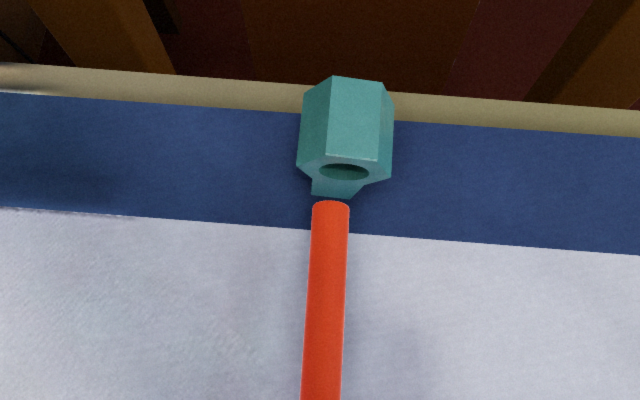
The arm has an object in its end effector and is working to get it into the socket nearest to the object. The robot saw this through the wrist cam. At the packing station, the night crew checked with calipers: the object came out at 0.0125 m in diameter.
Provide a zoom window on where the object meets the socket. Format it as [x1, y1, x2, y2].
[250, 110, 490, 350]
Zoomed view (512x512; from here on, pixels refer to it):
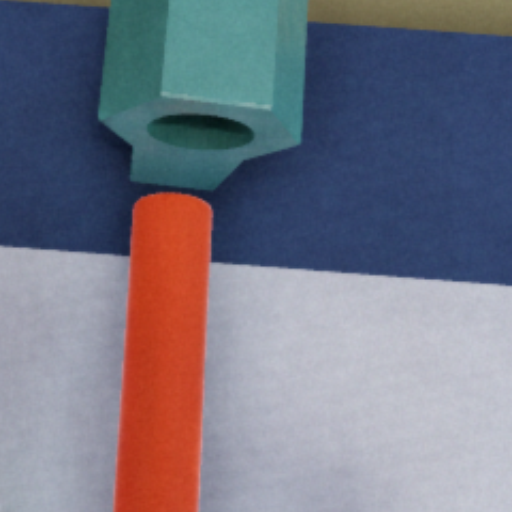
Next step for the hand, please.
Swing the object's rear end 5° farther from the camera, pivoting on its leading end. Move the object 3.4 mm right and 5.3 mm closer to the camera. Then guide it straight in.
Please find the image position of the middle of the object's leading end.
(173, 204)
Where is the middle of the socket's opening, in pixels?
(200, 132)
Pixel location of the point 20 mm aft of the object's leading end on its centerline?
(166, 328)
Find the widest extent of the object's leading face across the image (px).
79
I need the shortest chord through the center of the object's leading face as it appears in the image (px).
26
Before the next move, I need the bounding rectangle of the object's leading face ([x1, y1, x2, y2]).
[133, 191, 212, 217]
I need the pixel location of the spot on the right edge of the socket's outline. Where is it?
(254, 137)
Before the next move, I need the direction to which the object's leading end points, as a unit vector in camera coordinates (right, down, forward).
[0.06, -0.94, 0.34]
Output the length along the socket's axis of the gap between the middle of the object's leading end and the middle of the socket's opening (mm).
10.6
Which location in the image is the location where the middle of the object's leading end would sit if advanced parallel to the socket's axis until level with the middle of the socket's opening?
(178, 141)
